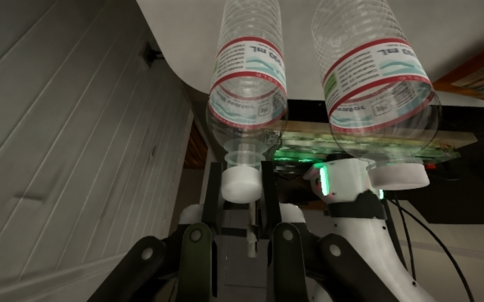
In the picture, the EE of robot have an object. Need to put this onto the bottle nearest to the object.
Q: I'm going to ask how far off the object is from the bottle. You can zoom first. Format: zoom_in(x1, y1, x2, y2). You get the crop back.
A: zoom_in(200, 130, 300, 230)
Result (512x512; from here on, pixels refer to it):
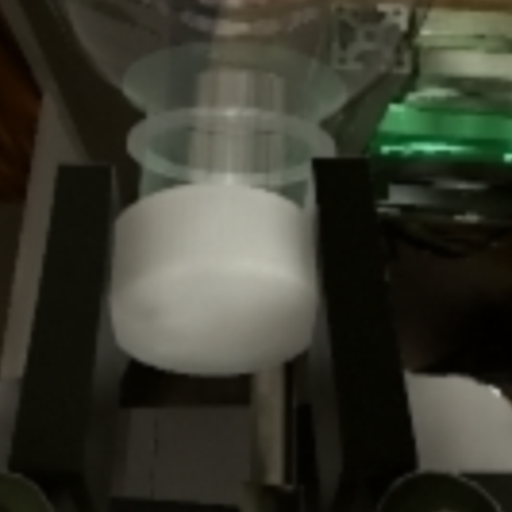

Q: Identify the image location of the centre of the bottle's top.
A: x=230, y=156

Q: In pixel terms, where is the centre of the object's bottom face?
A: x=213, y=249

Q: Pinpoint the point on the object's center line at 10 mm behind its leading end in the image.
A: x=214, y=319

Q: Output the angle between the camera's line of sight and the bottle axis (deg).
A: 70°

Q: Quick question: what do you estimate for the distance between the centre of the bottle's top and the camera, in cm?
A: 10.9 cm

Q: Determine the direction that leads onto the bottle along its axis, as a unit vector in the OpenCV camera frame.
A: [0.06, -0.92, 0.39]

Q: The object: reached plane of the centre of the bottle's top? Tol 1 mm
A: No

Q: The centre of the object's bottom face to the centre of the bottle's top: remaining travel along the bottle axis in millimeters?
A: 12.9 mm

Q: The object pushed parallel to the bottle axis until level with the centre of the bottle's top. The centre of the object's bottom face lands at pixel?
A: x=219, y=155

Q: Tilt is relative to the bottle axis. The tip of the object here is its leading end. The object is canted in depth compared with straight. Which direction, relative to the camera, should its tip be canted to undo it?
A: Toward the camera

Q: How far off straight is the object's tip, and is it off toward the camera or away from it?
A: 21°, away from the camera

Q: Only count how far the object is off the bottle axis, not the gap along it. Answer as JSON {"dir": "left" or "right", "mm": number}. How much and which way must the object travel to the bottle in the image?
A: {"dir": "right", "mm": 1.6}

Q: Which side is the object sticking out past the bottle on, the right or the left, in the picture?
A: left
